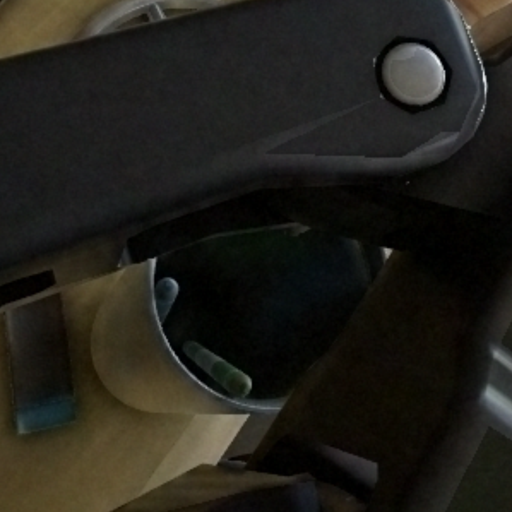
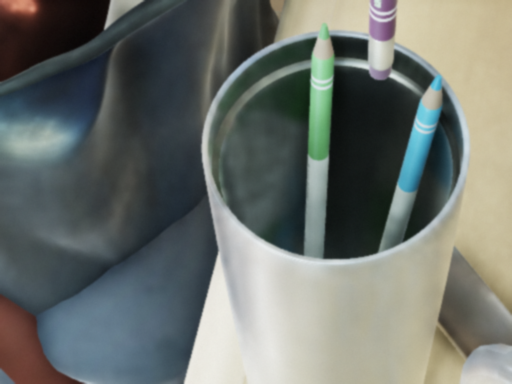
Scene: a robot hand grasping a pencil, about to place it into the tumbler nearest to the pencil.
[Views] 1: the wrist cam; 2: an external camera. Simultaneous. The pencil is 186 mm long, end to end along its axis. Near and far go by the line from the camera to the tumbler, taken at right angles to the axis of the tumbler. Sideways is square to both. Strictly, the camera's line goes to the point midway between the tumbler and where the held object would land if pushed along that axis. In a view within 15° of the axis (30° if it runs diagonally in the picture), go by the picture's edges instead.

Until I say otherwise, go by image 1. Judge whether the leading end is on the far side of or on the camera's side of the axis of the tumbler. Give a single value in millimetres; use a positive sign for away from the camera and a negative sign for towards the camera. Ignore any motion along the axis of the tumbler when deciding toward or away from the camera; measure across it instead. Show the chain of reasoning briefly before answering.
Image 1: leading end at (291, 225), tumbler at (277, 279)
Image 2: leading end at (380, 72), tumbler at (335, 142)
Let g be the gap along the axis, d the offset away from image 1's camera, and s the offset downward in image 1
s ≈ -11.5 mm
In image 1 it looks 9.6 mm out along the axis: 0.32 g + 0.95 d + 0.06 s = 9.6
In image 2 it looks 19.0 mm out along the axis: 0.48 g - 0.72 d + 0.5 s = 19.0
Solving: g = 45.0 mm, d = -4.3 mm
Answer: -4.3
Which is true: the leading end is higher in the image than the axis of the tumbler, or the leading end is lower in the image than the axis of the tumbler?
higher
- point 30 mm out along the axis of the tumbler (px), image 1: (307, 264)
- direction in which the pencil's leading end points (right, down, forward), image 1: [-0.42, 0.32, 0.85]
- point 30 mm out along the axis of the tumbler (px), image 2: (335, 91)
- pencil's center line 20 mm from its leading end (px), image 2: (382, 32)
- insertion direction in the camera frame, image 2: [0.04, 0.45, 0.89]
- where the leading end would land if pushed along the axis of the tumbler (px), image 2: (376, 151)
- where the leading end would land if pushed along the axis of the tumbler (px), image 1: (247, 254)
